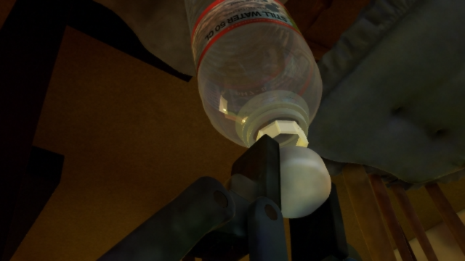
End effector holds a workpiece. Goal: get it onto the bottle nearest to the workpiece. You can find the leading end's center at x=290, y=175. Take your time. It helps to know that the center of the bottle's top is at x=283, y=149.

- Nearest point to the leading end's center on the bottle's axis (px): x=294, y=181
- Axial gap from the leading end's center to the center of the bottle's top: 18.8 mm
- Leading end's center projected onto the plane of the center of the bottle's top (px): x=279, y=144
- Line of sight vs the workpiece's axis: 35 deg
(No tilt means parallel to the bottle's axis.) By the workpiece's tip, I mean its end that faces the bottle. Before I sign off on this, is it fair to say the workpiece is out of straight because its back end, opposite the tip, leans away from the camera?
No
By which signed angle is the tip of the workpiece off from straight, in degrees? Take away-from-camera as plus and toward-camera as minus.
+15°
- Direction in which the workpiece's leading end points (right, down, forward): [-0.07, -0.45, 0.89]
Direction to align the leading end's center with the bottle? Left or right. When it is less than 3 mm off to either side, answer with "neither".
neither
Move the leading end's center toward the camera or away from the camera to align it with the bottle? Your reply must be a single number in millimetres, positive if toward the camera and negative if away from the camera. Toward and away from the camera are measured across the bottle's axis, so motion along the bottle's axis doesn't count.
-4.0
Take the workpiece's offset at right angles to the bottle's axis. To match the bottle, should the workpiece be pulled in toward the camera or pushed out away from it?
Pushed out
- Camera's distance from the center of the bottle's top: 18.4 cm
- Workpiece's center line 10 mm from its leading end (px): x=296, y=190
